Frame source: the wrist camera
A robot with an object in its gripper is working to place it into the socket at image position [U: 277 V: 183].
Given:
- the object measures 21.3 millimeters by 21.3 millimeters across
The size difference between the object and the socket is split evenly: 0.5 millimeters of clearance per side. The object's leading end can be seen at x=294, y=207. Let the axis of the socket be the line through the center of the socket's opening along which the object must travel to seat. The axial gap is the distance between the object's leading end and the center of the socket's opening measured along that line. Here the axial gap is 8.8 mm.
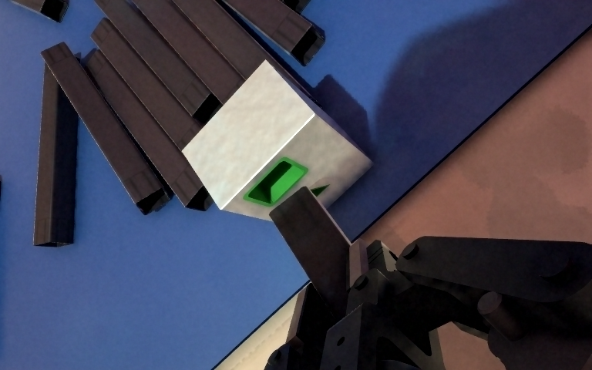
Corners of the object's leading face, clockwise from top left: x=266, y=213, x=304, y=184, x=320, y=201, x=285, y=228
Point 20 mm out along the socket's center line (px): x=302, y=216
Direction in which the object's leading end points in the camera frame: [-0.50, -0.69, 0.53]
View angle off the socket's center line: 62°
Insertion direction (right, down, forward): [-0.56, -0.70, 0.44]
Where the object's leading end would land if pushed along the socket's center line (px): x=284, y=193
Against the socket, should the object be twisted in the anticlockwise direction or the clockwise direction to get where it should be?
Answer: anticlockwise
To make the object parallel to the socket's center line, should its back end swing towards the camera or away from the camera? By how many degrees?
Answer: Away, 6°
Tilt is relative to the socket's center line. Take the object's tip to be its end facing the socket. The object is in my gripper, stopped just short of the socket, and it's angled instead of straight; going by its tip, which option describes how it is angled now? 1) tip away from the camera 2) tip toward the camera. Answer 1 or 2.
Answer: 1
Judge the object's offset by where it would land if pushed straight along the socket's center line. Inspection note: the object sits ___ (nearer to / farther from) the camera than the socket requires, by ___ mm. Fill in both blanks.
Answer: Farther from, 12.6 mm
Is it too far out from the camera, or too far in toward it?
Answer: Too far out from the camera, 12.6 mm.
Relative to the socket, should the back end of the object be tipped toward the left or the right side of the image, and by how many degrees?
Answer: Toward the right side, 2 degrees
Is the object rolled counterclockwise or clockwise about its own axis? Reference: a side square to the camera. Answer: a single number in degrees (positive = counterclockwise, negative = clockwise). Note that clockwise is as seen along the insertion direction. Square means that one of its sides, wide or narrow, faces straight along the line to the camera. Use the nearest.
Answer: 6
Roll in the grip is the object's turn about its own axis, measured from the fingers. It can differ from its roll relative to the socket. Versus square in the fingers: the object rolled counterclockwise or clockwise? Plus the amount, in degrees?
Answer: Clockwise, 14°
